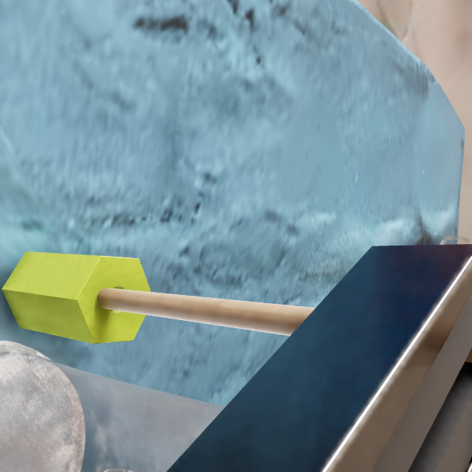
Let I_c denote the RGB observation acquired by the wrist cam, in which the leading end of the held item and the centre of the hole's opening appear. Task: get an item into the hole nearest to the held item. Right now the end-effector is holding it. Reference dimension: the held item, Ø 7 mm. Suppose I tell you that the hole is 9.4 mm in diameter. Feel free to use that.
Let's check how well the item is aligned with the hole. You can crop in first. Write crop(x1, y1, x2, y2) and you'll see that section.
crop(50, 250, 160, 360)
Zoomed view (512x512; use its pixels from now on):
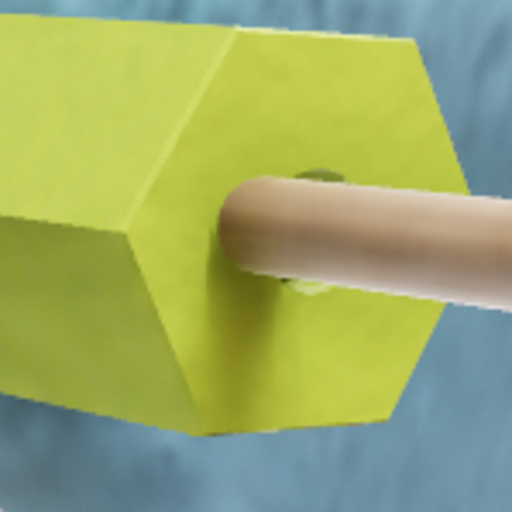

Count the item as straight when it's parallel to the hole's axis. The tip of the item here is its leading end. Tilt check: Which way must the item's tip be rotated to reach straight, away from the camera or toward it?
The tip must be rotated 9° toward the camera.

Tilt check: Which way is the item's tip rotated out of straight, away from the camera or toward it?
The tip is rotated 9° away from the camera.

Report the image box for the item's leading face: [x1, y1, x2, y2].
[213, 175, 298, 273]

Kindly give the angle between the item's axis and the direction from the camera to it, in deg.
29 degrees

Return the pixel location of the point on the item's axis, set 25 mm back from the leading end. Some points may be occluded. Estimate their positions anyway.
(447, 247)

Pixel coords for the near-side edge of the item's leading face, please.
(213, 218)

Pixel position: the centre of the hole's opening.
(315, 231)

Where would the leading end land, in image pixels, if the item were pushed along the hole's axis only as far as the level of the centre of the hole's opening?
(250, 223)

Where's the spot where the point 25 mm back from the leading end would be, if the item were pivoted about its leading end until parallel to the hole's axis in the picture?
(492, 255)

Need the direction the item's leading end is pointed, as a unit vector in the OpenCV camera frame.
[-0.67, 0.02, 0.74]

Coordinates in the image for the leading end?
(256, 224)

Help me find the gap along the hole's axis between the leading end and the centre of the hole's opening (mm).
1 mm

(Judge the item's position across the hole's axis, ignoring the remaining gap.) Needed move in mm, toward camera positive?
-6 mm

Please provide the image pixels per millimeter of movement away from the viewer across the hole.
10.6
